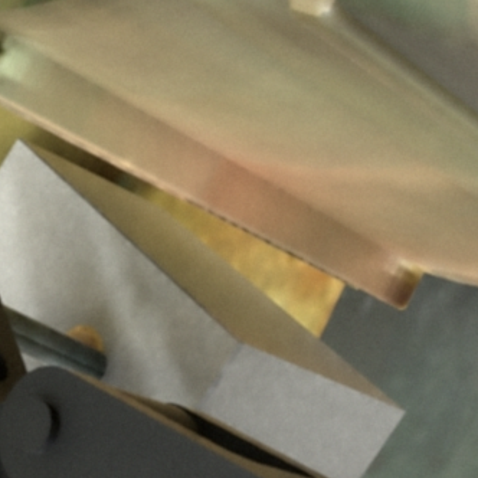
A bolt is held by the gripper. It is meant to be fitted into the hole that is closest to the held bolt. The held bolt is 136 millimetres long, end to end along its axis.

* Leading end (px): x=94, y=367
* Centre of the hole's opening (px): x=77, y=360
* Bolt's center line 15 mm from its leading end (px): x=32, y=338
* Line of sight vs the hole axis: 47.4°
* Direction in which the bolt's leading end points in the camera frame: [0.72, 0.45, 0.53]
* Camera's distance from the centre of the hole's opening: 19.7 cm
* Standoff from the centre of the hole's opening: 0 mm
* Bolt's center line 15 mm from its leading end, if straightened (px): x=30, y=344
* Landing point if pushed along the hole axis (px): x=95, y=367

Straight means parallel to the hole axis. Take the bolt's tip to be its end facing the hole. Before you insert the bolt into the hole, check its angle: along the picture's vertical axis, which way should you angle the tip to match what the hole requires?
Up

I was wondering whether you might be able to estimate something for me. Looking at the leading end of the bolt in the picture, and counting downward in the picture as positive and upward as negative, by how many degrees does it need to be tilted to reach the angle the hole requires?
-3.6°

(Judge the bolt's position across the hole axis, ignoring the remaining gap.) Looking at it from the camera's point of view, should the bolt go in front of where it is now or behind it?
behind
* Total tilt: 3.6°
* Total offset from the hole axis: 5 mm
